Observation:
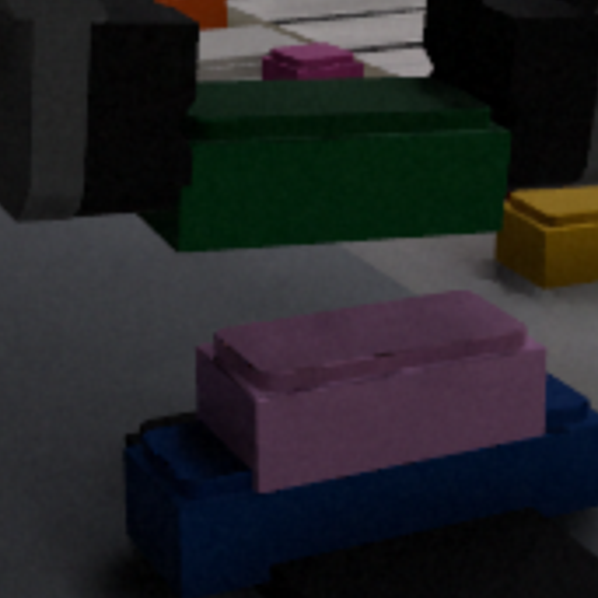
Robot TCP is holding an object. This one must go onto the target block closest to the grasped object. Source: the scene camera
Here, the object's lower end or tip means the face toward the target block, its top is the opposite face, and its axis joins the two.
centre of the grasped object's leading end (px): (312, 216)
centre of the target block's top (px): (371, 328)
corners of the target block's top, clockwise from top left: (207, 328), (468, 286), (536, 328), (262, 375)
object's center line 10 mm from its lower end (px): (319, 112)
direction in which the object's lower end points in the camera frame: [-0.08, 0.94, 0.32]
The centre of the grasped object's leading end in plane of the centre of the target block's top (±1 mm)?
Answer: no
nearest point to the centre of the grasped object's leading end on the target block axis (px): (372, 192)
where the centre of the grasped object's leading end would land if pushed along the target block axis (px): (313, 358)
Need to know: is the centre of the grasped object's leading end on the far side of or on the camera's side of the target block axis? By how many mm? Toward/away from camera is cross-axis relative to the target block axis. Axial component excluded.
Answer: 8.2 mm to the camera's side
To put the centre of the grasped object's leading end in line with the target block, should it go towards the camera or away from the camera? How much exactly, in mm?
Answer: 8.2 mm away
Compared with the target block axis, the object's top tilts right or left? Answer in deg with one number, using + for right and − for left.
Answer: +4
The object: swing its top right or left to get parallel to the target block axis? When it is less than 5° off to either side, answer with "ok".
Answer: ok
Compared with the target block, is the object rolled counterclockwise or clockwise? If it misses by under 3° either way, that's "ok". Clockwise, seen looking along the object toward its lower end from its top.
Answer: ok
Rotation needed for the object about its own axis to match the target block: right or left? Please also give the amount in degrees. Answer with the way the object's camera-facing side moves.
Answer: 2° right
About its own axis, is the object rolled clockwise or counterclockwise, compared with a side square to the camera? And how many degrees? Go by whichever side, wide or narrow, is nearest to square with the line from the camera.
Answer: 24° counterclockwise
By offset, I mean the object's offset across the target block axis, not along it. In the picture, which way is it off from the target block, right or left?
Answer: left
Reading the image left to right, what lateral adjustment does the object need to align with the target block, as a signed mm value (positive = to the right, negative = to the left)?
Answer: +5.7 mm
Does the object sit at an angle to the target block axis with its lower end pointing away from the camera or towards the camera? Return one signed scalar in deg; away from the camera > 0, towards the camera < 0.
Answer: 0
